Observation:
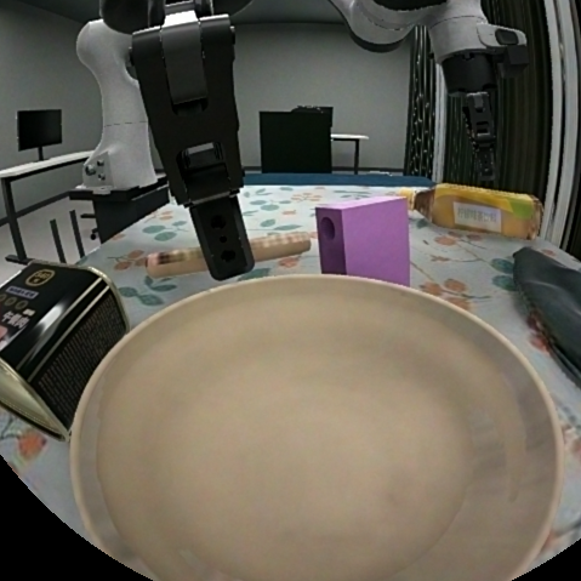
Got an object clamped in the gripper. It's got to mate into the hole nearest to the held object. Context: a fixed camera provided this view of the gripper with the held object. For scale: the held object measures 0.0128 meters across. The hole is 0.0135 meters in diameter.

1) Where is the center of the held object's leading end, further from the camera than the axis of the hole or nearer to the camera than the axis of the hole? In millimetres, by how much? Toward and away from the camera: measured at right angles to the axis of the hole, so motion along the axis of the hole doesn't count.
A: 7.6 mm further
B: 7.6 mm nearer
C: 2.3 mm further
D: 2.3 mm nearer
A

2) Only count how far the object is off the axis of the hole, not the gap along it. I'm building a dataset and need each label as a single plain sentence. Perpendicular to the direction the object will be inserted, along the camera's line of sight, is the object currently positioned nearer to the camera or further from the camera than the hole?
It is positioned further from the camera.

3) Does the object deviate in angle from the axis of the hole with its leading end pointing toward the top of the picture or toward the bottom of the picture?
Down

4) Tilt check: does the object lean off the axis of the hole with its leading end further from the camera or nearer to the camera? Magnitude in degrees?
10 deg nearer

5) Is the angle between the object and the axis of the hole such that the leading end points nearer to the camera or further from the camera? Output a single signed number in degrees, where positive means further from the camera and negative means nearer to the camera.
-10

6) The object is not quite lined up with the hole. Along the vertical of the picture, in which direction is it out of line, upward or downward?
Downward

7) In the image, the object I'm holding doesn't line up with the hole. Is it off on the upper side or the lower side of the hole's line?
lower
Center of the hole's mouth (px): (327, 229)
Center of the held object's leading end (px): (308, 240)
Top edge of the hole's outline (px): (324, 216)
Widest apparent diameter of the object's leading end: 20 px
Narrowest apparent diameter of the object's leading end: 7 px
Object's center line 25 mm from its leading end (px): (263, 248)
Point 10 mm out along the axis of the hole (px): (311, 232)
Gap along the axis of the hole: 9.0 mm
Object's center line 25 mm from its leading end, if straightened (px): (265, 250)
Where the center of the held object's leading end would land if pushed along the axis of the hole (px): (321, 237)
